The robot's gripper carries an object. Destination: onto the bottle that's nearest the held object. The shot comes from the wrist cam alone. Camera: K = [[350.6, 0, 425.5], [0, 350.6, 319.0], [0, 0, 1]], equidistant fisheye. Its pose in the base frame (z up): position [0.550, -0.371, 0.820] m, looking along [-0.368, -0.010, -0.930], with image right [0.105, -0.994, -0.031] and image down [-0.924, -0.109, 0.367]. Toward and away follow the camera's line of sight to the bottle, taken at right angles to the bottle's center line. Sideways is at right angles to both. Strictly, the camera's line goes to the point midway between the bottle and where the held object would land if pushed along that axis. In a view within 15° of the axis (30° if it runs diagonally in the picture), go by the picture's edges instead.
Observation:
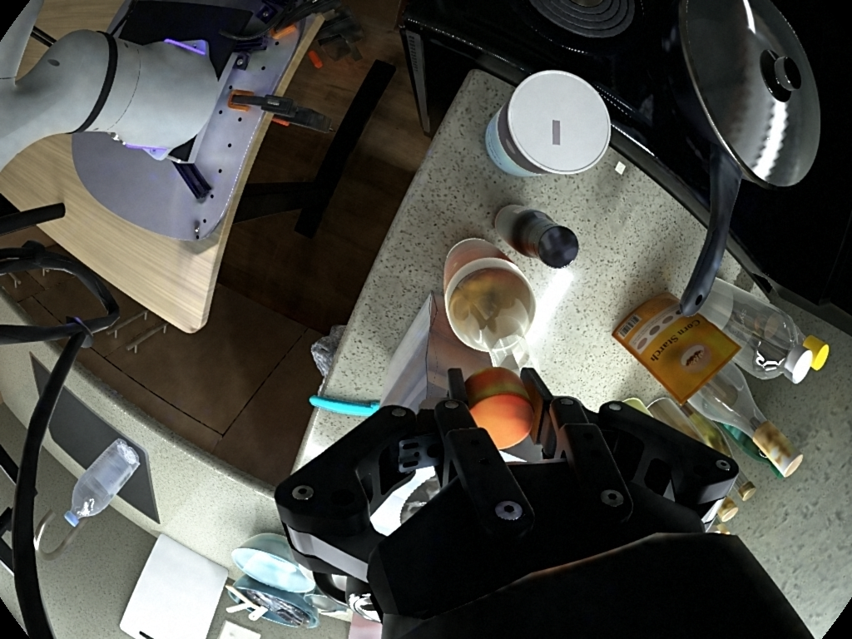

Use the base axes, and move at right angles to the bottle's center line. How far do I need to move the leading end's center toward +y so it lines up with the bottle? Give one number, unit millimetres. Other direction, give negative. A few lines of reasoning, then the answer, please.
Move to the right ≈ 15.9 mm, along [0.46, -0.89, 0.00]
Move further from the camera ≈ 6.9 mm, along [-0.89, -0.46, 0.00]
y: 15.9 × -0.89 + 6.9 × -0.46 = -17.3 mm
So: -17.3
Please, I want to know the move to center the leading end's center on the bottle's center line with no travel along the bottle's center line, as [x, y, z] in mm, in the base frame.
[1.2, -17.3, 0.0]
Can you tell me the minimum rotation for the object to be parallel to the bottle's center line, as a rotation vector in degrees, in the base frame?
[-1, 1, 0]
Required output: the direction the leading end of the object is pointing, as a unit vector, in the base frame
[0.02, 0.02, -1.00]
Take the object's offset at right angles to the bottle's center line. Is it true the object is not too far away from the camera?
Yes
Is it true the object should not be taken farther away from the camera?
No
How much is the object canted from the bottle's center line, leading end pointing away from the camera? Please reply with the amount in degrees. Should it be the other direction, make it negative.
-1
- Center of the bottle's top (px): [517, 370]
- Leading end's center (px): [492, 393]
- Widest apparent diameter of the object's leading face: 65 px
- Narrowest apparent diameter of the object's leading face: 52 px
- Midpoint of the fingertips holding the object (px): [489, 385]
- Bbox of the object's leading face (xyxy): [459, 365, 523, 418]
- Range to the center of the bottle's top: 19.0 cm
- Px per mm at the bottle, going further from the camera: 1.6
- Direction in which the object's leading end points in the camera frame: [0.02, -0.38, 0.92]
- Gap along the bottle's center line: 23.0 mm
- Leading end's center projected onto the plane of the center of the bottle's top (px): [486, 369]
